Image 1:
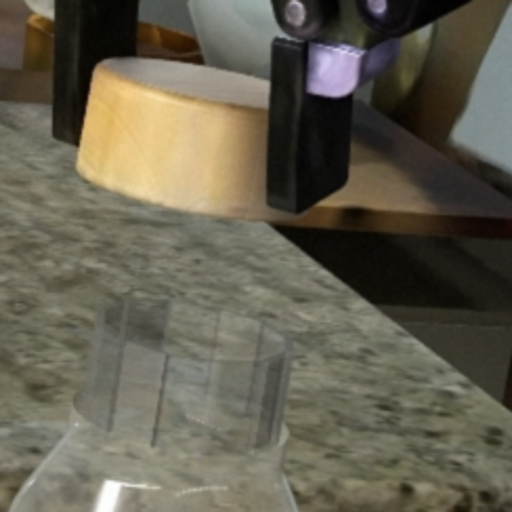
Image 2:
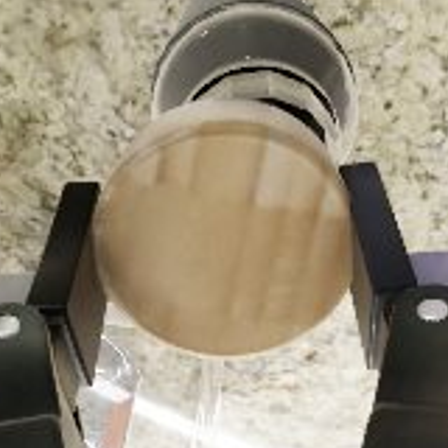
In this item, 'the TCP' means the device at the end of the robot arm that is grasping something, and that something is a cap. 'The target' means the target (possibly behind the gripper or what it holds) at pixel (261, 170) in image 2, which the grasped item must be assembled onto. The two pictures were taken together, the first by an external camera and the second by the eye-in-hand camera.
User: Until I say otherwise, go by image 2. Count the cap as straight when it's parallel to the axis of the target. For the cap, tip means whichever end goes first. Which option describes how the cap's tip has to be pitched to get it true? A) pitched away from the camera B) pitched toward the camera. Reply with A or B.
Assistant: B

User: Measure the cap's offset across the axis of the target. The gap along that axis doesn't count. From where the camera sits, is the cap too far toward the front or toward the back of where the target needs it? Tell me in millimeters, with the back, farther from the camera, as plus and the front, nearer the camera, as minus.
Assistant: -2 mm

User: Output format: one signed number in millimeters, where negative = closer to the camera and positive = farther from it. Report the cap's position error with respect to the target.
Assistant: -2

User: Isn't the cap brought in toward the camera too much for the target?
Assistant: Yes

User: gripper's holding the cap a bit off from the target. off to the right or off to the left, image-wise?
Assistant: to the left

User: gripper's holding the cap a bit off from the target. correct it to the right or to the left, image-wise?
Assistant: to the right

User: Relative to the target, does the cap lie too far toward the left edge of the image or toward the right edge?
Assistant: It lies too far toward the left edge.
